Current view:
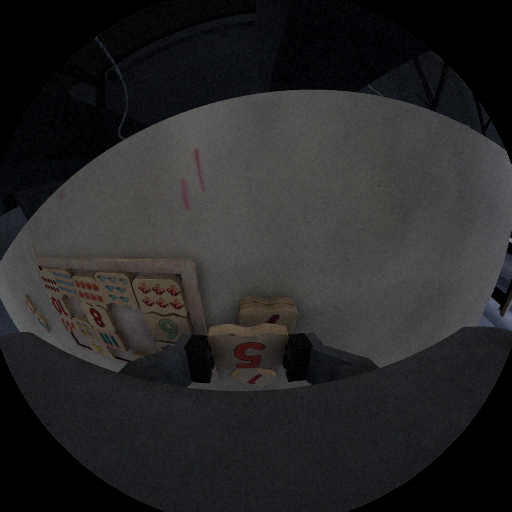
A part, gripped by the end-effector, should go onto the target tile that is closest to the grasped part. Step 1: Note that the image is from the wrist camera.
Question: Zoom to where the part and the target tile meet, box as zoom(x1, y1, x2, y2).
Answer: zoom(140, 210, 340, 410)
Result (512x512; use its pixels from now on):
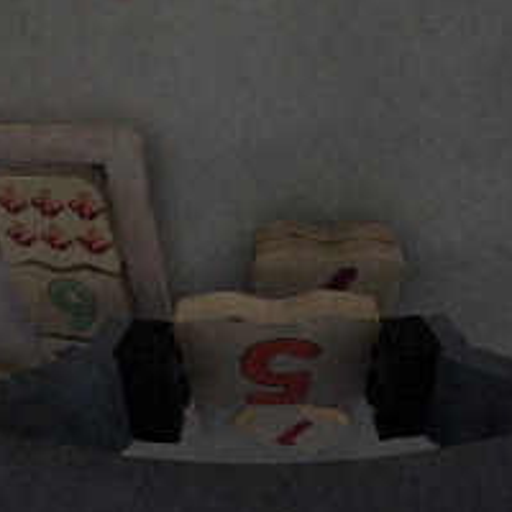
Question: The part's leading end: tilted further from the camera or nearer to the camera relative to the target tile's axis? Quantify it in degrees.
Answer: 0.9° further
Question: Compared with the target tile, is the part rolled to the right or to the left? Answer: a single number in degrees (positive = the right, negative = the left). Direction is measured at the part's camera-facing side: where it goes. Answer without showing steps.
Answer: -2.8
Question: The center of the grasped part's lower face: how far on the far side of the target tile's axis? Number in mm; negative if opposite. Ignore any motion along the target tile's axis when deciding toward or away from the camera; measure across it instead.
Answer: -12.5
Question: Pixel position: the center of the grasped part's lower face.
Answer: [276, 342]
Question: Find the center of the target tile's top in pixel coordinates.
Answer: [326, 296]
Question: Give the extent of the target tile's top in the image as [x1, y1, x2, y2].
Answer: [252, 253, 402, 333]
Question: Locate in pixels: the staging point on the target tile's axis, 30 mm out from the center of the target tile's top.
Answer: [337, 397]
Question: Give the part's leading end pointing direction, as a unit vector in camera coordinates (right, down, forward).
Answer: [-0.05, -0.38, 0.92]
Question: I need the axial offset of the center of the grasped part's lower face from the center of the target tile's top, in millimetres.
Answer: 24.5
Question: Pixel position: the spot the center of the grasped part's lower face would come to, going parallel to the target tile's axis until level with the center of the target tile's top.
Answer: [277, 261]
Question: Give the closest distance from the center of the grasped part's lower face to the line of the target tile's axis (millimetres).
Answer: 16.7
